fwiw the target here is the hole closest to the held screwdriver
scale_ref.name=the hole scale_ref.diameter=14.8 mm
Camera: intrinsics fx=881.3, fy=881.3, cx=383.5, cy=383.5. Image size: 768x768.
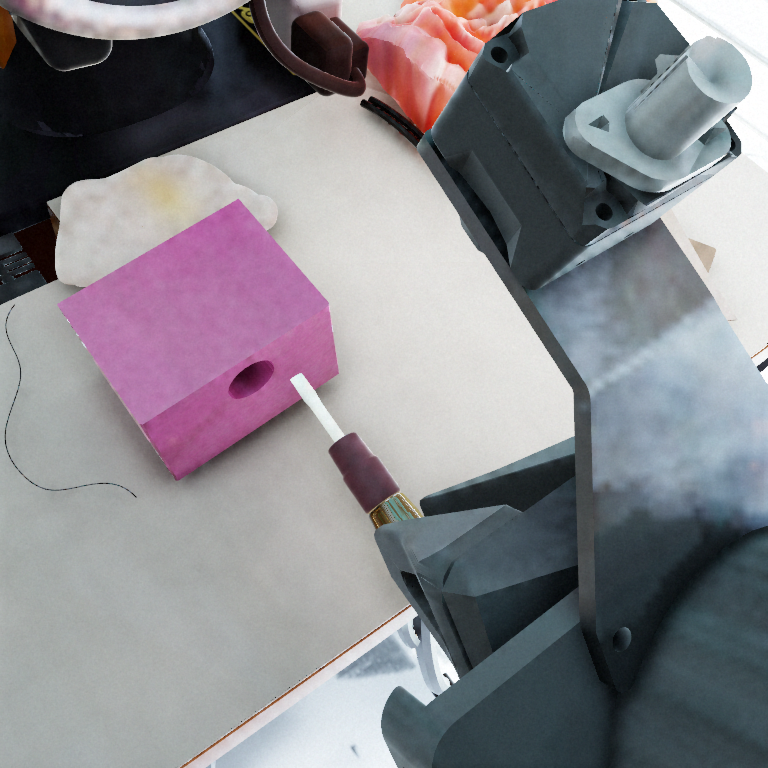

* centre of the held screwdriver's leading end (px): [295, 376]
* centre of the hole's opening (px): [251, 379]
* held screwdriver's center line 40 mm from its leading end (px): [380, 496]
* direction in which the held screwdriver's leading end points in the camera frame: [-0.57, -0.79, 0.23]
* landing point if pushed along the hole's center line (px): [278, 354]
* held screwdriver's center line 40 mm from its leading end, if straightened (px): [384, 486]

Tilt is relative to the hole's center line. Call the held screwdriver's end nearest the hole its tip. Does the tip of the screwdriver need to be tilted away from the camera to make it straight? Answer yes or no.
yes

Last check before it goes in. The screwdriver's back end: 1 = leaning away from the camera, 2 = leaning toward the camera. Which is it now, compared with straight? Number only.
1

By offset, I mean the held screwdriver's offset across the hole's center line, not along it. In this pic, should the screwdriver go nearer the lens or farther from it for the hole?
Farther
